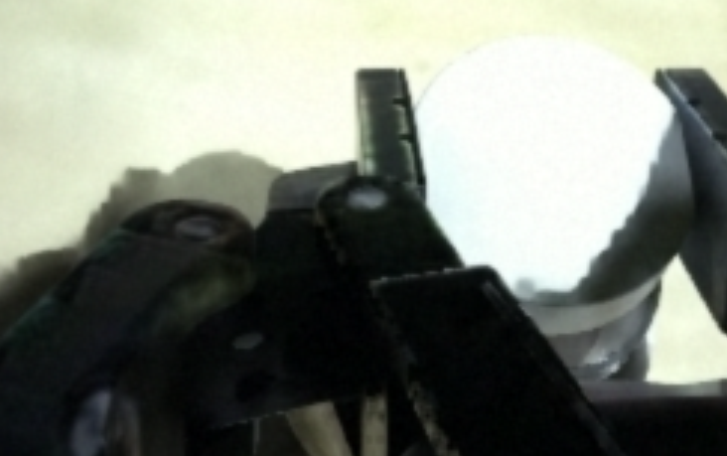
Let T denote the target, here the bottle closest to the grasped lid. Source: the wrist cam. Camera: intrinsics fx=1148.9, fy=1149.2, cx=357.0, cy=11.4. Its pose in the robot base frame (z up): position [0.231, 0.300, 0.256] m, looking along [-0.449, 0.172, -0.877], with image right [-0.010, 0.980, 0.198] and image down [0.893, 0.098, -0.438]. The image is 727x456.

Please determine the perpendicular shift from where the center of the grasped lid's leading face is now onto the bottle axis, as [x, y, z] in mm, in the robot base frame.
[6.7, 4.8, 0.0]
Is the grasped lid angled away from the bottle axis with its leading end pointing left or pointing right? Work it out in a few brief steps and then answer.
Leading end at (537, 193)
10 mm back along its center line: (549, 165)
If it were straight, that would be at (562, 171)
The difference has a component of 12.3 px left
At about 7.08 px/mm, that's 12.3 / 7.08 = 1.7 mm
Its back end leans asin(1.7 / 10) = 10° that way, so its leading end points right
=> Right
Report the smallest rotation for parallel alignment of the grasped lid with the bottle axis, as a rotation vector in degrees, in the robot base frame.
[-10, 5, 0]
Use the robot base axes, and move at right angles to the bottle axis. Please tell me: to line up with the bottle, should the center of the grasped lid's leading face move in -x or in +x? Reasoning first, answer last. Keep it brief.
Move right ≈ 4.8 mm, along [-0.01, 1.00, 0.00]
Move down in the image ≈ 6.7 mm, along [1.00, 0.01, 0.00]
x: 4.8 × -0.01 + 6.7 × 1.0 = 6.7 mm
=> +x
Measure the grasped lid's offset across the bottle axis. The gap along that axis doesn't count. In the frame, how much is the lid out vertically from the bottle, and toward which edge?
6.7 mm, toward the top edge
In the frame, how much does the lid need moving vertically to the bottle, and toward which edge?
6.7 mm, toward the bottom edge
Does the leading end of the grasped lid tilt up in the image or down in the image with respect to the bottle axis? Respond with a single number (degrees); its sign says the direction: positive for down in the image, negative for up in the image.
5
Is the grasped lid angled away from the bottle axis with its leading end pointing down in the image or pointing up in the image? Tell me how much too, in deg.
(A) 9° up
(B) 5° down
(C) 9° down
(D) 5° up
B
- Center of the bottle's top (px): (552, 256)
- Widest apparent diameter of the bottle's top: 247 px
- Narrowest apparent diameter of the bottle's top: 214 px
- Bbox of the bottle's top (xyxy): [438, 143, 664, 381]
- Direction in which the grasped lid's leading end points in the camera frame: [-0.02, 0.52, 0.86]
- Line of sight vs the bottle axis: 25°
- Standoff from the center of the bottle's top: 8.4 mm
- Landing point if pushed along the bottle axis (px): (518, 210)
